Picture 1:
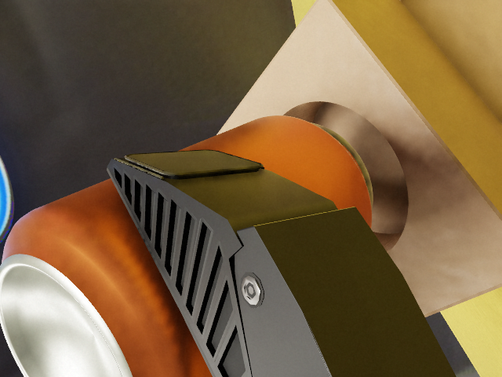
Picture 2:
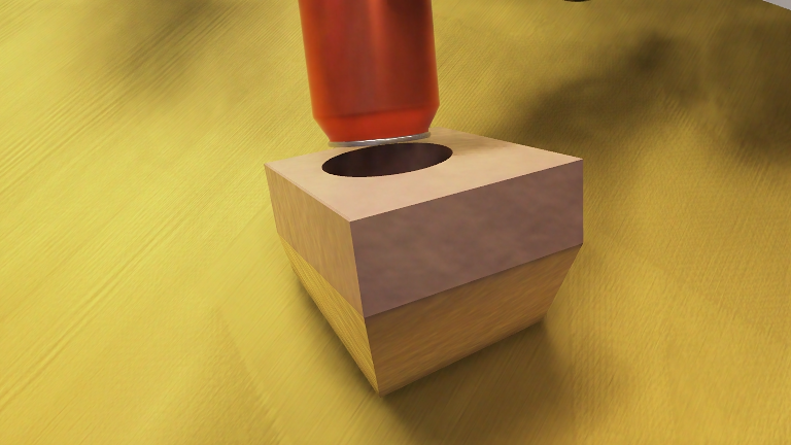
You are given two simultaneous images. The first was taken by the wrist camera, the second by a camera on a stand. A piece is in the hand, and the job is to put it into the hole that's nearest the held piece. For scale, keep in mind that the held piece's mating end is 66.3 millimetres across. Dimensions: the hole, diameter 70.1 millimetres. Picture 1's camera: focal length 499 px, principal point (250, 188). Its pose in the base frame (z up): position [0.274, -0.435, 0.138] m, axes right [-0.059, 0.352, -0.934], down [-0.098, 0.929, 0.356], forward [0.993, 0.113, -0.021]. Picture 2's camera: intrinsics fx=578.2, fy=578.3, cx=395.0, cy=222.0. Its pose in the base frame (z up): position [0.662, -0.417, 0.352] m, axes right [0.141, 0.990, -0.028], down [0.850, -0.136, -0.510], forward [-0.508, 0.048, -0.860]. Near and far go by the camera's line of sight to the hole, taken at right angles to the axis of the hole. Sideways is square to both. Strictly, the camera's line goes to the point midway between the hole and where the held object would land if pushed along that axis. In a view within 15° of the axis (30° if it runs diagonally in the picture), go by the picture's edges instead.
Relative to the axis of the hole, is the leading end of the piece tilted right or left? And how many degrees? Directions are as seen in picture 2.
left, 1°
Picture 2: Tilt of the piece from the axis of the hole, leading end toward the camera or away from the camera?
toward
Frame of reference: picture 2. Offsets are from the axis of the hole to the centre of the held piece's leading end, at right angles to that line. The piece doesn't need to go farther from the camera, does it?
Yes, it does.
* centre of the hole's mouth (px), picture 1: (328, 186)
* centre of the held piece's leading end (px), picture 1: (308, 188)
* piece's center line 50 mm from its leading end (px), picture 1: (233, 239)
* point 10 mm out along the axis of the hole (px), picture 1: (313, 194)
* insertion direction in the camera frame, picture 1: [0.68, -0.34, 0.65]
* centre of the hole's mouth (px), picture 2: (387, 158)
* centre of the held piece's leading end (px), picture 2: (379, 141)
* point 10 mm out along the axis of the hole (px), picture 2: (384, 139)
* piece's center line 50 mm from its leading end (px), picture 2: (369, 42)
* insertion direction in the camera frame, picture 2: [0.11, 0.93, 0.34]
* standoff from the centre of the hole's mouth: 10 mm
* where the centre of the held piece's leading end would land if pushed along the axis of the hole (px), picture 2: (381, 159)
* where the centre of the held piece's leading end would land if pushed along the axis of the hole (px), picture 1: (323, 180)
